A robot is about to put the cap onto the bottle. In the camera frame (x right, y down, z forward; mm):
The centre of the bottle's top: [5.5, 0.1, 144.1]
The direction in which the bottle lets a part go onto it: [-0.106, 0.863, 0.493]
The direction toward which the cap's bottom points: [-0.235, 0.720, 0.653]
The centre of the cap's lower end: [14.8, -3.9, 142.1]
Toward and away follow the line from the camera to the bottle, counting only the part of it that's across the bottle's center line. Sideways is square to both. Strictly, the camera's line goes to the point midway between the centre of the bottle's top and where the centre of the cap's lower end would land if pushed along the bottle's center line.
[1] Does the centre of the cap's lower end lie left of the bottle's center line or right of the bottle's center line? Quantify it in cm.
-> right, 0.87 cm

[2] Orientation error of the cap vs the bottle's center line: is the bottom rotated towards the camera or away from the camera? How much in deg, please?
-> away, 11°

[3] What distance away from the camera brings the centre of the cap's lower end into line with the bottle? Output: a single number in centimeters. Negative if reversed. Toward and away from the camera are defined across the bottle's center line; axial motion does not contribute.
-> -0.14

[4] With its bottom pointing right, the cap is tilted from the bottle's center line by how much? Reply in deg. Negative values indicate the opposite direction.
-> -9
